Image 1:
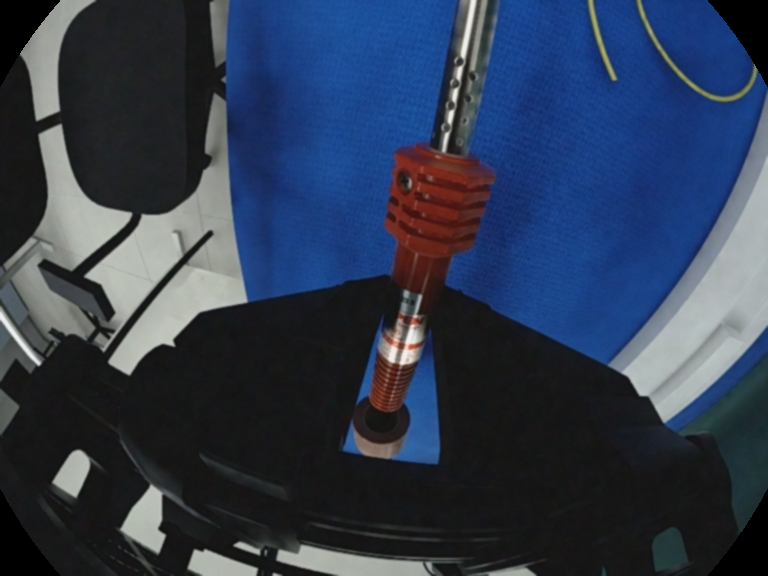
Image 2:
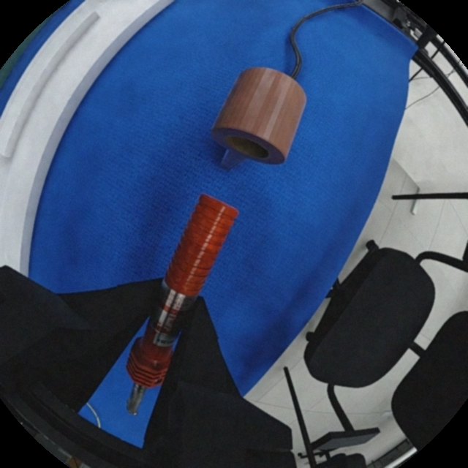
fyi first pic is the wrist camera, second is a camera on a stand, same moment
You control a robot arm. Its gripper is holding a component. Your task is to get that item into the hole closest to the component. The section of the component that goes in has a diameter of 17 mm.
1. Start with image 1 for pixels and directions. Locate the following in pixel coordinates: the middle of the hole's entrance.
(381, 417)
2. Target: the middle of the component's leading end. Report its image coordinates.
(386, 397)
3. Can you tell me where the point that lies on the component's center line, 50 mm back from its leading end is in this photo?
(405, 327)
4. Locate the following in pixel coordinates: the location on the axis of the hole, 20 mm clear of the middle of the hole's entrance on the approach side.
(382, 400)
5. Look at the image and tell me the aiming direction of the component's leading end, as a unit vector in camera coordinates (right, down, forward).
[-0.13, 0.77, 0.62]
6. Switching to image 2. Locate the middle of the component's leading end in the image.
(220, 201)
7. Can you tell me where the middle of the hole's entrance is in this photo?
(247, 147)
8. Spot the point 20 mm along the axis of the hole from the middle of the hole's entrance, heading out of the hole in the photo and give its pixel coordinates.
(229, 193)
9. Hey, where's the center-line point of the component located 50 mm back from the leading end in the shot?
(174, 302)
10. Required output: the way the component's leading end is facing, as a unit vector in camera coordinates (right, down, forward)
[0.44, -0.88, -0.15]
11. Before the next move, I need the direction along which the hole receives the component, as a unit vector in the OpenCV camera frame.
[0.36, -0.93, -0.11]
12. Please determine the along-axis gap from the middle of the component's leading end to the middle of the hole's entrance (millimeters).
24 mm
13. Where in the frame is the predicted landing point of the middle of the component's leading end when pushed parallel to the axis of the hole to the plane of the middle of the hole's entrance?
(242, 146)
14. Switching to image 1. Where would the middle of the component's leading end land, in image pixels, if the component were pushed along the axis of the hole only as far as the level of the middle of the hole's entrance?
(384, 417)
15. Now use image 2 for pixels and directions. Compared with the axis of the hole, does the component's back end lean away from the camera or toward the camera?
Away
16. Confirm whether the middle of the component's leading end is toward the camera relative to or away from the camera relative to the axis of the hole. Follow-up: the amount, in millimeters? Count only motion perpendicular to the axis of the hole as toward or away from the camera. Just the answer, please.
0 mm
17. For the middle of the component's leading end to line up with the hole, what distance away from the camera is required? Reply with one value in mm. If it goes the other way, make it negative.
0
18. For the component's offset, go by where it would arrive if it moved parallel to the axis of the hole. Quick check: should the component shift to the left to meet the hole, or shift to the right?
It should shift to the right.
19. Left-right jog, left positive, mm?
-2 mm
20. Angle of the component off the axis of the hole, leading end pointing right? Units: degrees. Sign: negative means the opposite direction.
+5.0
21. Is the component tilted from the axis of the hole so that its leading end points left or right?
Right
